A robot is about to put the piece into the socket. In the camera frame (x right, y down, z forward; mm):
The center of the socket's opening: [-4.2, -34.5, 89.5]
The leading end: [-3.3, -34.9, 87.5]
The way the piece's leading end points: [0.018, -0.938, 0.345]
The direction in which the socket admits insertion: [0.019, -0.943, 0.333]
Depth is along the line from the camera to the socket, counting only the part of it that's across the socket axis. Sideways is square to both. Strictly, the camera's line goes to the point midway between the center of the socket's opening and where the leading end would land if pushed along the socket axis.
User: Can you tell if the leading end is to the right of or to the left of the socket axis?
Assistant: Right

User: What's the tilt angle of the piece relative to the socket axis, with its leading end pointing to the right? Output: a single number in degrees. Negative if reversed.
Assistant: 0

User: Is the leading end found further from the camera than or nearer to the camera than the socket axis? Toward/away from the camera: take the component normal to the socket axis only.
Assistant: Nearer

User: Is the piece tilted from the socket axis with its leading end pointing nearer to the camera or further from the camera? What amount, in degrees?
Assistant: 1° further
